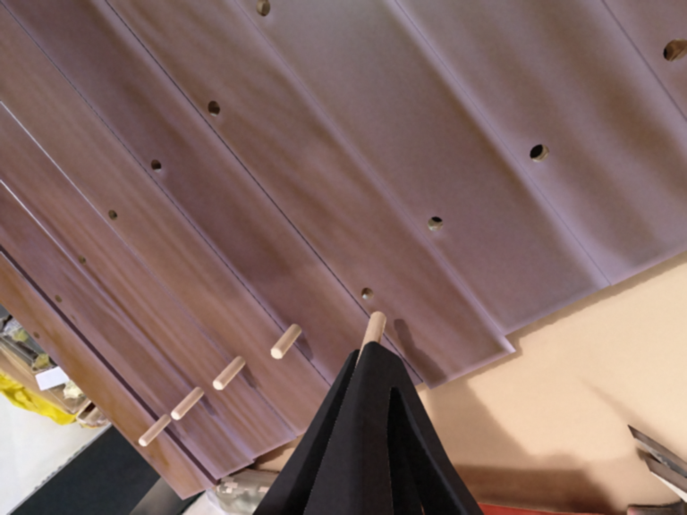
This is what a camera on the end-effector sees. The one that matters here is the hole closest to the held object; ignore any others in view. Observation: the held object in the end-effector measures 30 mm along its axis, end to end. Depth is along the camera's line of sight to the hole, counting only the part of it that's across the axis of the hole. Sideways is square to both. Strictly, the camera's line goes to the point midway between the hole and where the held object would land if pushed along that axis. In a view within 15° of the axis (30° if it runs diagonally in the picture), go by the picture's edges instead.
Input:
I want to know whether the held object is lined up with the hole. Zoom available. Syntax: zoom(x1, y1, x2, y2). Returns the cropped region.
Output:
zoom(330, 270, 430, 370)
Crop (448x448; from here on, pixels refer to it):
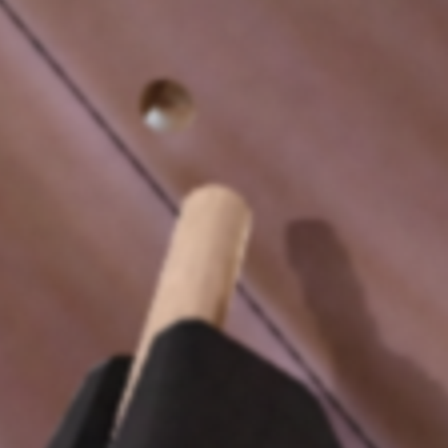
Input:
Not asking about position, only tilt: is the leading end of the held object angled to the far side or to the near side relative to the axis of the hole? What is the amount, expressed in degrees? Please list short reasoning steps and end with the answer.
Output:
Leading end at (218, 208)
10 mm back along its center line: (195, 289)
If it were straight, that would be at (188, 272)
The difference has a component of 13.0 px to the far side
At about 10.8 px/mm, that's 13.0 / 10.8 = 1.2 mm
Its tail end leans asin(1.2 / 10) = 7° that way, so its leading end points to the near side
Answer: 7 degrees to the near side
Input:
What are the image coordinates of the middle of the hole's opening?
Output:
(167, 106)
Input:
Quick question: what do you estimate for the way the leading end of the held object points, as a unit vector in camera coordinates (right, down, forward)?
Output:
[0.25, -0.49, 0.83]
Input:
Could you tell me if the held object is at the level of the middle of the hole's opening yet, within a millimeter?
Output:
No
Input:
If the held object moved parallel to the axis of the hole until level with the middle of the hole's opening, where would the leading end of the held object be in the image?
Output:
(258, 121)
